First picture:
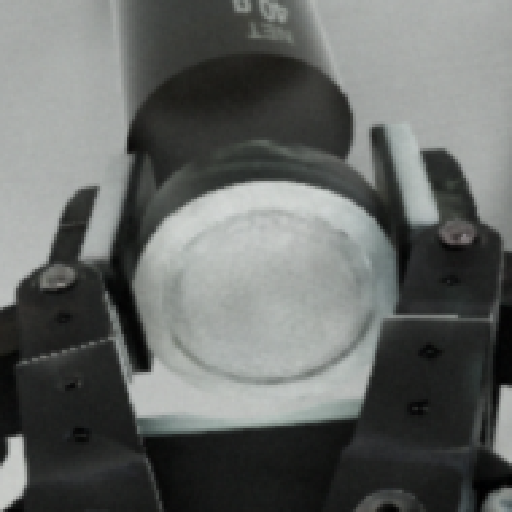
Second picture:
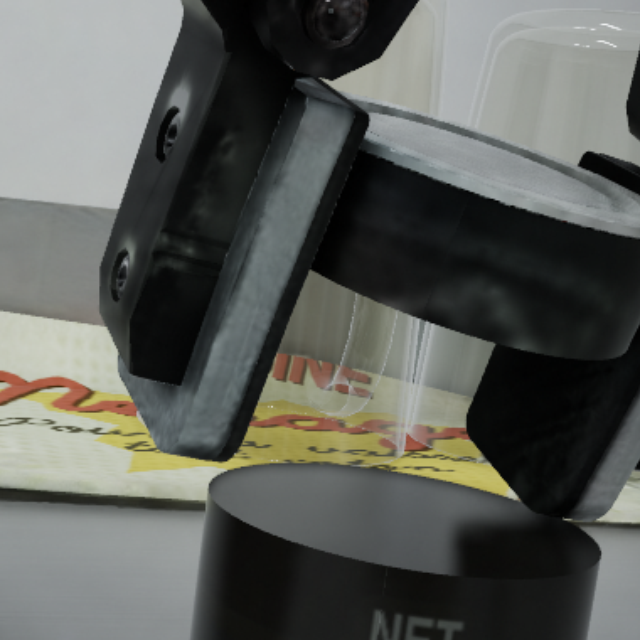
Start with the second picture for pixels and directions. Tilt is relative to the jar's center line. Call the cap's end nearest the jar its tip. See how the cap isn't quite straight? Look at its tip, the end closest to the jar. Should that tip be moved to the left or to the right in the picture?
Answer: Right
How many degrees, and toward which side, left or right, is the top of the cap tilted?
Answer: 13 degrees, right
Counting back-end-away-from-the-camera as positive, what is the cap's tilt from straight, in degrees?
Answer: -10 degrees
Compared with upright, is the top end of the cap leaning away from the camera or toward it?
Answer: toward
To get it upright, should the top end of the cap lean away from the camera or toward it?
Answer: away
